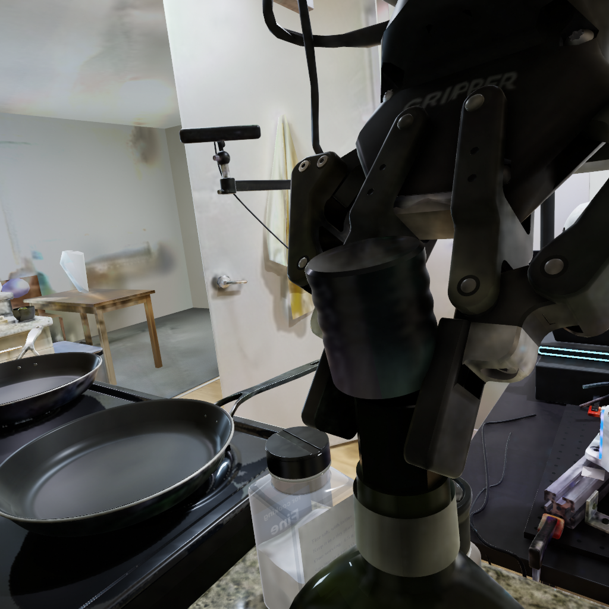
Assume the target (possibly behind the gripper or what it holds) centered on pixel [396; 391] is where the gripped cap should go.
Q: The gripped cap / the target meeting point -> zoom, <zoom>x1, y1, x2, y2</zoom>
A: <zoom>220, 170, 470, 420</zoom>
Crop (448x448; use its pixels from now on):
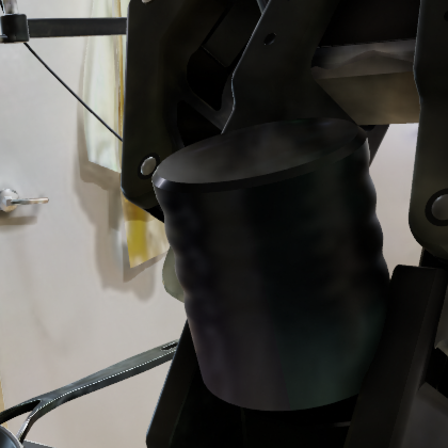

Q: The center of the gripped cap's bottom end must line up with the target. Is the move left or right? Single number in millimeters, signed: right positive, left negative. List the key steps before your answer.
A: Leading end at (298,354), target at (315,396)
Gap along the axis ≈ 8.7 mm
Pushed straight on, it lands at (302,406)
Its miss has a component of 14.6 px left
Scale that way ≈ 6.33 px/mm
Offset = 14.6 / 6.33 = 2.3 mm
Answer: 2.3

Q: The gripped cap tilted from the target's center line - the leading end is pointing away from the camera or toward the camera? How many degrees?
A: away, 9°

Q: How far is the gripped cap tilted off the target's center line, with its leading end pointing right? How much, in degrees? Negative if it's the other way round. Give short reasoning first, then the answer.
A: Leading end at (298,354)
30 mm back along its center line: (261,174)
If it were straight, that would be at (284,164)
The difference has a component of 22.6 px left
At about 6.89 px/mm, that's 22.6 / 6.89 = 3.3 mm
Its top leans asin(3.3 / 30) = 6° that way, so its leading end points right
Answer: 6

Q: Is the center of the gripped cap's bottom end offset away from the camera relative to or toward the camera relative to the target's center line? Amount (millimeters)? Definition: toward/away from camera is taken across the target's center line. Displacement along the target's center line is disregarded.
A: toward, 4.0 mm

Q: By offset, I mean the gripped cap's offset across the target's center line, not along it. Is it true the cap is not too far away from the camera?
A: Yes
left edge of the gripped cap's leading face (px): (201,368)
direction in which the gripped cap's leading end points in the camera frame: [0.24, 0.92, 0.32]
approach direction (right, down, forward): [0.11, 0.98, 0.20]
